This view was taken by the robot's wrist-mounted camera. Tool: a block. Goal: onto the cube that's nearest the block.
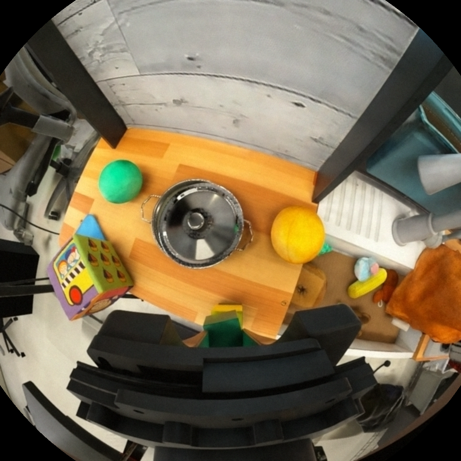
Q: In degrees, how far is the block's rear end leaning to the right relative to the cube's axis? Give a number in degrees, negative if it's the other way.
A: 5.0
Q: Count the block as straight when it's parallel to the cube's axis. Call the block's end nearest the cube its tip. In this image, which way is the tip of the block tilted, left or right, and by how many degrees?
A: Left, 5.0 degrees
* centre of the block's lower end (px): (224, 326)
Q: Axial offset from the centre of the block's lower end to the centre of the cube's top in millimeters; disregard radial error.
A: Hard to tell at this size: about 0 to 13 mm. A closer look would help.
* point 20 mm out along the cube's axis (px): (224, 333)
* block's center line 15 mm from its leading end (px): (224, 332)
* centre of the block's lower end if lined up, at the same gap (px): (226, 326)
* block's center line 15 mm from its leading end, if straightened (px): (223, 332)
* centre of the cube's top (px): (226, 325)
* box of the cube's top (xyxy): [210, 310, 242, 339]
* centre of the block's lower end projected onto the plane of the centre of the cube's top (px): (224, 326)
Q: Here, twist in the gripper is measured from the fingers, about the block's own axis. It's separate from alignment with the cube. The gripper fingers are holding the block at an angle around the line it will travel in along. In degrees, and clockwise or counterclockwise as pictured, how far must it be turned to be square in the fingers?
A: 12.9 degrees, clockwise
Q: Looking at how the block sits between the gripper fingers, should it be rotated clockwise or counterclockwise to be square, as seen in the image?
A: Clockwise
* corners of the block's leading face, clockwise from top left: (205, 315), (235, 309), (242, 336), (213, 342)
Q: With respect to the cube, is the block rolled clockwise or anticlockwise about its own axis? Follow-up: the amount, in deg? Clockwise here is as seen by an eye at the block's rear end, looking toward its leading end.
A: 13.7° anticlockwise
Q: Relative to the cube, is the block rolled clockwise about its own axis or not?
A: no
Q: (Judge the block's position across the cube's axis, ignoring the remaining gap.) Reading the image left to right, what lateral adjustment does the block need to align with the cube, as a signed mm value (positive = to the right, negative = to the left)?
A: +1.8 mm
